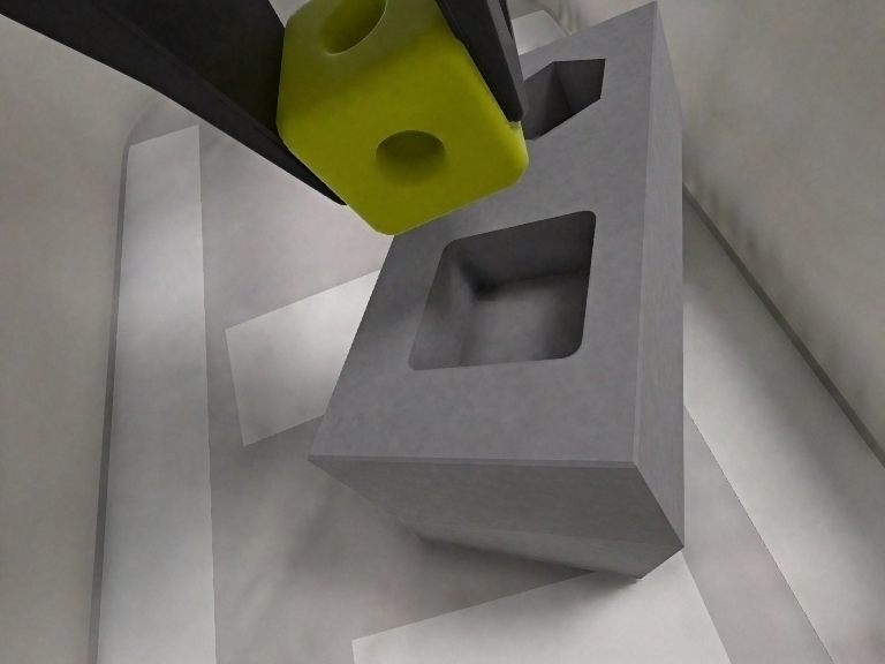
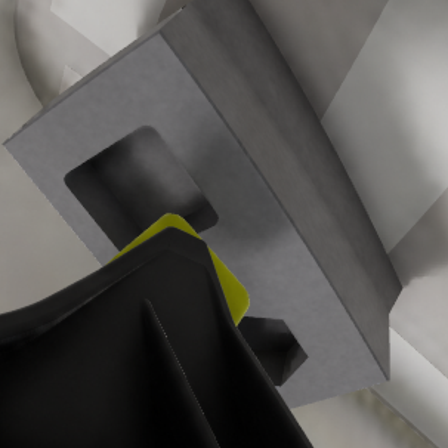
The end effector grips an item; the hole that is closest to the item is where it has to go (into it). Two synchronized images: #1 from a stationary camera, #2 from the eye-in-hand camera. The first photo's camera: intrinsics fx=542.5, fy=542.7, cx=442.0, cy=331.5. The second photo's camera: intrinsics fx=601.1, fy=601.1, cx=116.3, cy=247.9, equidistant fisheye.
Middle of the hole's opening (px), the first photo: [501, 289]
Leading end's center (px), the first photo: [448, 155]
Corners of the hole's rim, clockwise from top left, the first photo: [445, 241], [597, 207], [580, 357], [404, 371]
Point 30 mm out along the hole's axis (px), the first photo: [427, 176]
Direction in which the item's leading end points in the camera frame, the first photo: [0.47, 0.39, 0.79]
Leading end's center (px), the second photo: [178, 282]
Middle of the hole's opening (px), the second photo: [139, 198]
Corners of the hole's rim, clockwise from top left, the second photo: [59, 177], [149, 121], [223, 221], [130, 265]
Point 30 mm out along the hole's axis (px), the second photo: [104, 255]
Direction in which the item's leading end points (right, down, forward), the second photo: [0.49, -0.40, 0.77]
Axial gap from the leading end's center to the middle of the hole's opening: 20.4 mm
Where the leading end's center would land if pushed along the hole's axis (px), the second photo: [195, 241]
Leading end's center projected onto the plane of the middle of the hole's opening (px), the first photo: [490, 225]
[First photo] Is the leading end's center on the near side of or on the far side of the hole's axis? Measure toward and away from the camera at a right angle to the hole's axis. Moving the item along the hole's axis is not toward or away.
Far side
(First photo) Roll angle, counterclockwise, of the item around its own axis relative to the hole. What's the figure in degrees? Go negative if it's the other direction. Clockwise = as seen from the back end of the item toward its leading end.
14
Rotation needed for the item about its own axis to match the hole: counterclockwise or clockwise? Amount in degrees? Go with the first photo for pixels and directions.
Clockwise, 14°
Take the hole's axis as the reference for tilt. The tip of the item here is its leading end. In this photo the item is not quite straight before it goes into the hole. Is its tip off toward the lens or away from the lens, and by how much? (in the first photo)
Away from the lens, 12°
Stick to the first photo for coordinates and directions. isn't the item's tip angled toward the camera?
no
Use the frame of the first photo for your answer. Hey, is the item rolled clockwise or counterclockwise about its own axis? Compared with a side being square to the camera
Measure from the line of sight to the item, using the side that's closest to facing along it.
Clockwise
